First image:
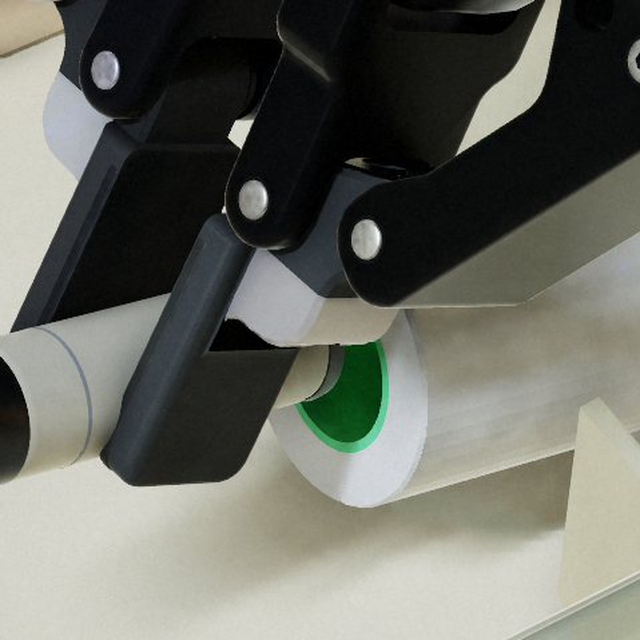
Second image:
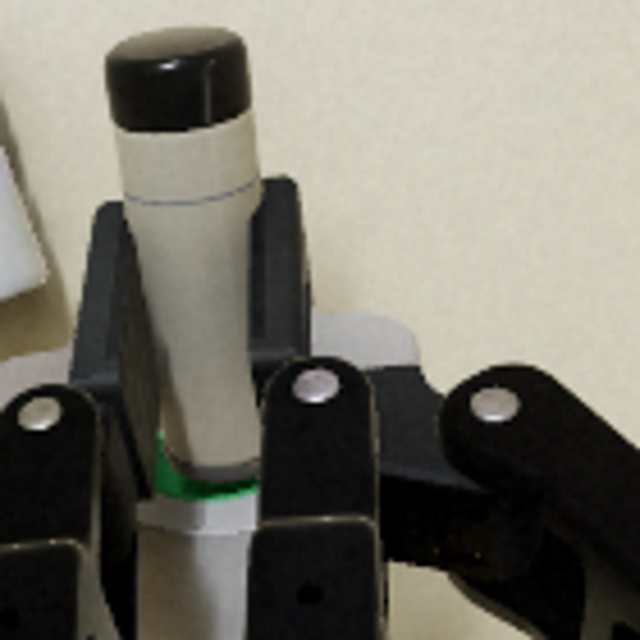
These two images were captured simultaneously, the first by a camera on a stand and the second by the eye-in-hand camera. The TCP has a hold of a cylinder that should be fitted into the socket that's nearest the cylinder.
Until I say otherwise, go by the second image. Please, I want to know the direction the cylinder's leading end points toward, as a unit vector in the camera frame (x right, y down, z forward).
[0.09, 0.82, 0.56]
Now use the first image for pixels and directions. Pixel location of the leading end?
x=302, y=330
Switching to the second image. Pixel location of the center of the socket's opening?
x=213, y=457
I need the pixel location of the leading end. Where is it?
x=227, y=448
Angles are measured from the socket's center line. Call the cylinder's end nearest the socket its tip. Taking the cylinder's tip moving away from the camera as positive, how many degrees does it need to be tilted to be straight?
-2°
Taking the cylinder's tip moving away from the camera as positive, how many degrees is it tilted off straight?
2°
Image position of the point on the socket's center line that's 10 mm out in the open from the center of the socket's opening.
x=208, y=399
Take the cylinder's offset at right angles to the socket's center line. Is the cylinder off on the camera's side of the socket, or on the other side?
the camera's side
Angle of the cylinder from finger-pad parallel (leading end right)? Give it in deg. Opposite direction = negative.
-1
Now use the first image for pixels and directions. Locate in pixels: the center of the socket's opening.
x=333, y=362
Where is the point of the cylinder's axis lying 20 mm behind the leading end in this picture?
x=182, y=361
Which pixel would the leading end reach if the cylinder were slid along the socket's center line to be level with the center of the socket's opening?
x=328, y=323
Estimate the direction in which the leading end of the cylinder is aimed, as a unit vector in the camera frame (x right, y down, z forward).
[0.72, -0.20, 0.66]
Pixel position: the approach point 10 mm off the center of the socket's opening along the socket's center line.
x=271, y=379
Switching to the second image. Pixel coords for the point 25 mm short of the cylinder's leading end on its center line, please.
x=206, y=293
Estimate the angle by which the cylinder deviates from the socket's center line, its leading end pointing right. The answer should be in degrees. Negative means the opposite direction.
3
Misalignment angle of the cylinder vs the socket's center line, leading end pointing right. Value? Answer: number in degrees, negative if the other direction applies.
3
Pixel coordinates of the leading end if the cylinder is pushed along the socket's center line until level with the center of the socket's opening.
x=229, y=473
